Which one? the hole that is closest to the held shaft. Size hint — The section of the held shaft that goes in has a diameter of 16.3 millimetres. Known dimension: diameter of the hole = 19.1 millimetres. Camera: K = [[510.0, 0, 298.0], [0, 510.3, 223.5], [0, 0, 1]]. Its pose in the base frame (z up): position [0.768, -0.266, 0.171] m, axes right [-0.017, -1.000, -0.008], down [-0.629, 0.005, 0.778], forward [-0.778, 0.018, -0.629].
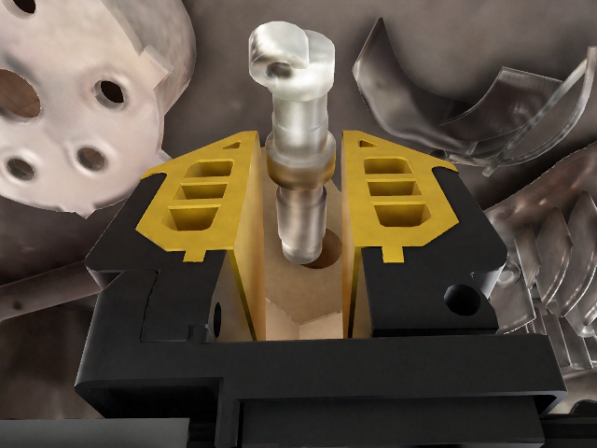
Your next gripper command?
Shift the held shaft 5 mm right and 3 mm to the far side. Then slide it straight in.
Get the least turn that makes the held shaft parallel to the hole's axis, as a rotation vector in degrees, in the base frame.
[0, 0, 0]
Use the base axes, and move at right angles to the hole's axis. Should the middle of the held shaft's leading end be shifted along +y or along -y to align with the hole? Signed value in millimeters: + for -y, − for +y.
5
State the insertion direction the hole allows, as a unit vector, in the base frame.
[-1.00, 0.00, 0.00]
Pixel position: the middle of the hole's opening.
(316, 247)
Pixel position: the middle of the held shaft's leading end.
(302, 249)
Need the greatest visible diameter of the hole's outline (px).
52
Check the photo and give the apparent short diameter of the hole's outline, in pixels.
42
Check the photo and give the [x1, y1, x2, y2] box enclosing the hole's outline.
[290, 226, 342, 269]
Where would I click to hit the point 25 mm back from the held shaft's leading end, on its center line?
(301, 202)
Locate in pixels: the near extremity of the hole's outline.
(316, 269)
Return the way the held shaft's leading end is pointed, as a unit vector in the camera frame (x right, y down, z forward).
[0.01, 0.64, 0.77]
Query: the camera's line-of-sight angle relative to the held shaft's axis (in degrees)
36.6
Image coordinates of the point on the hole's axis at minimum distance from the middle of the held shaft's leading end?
(316, 242)
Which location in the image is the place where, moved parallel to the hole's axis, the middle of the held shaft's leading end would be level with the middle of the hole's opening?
(302, 254)
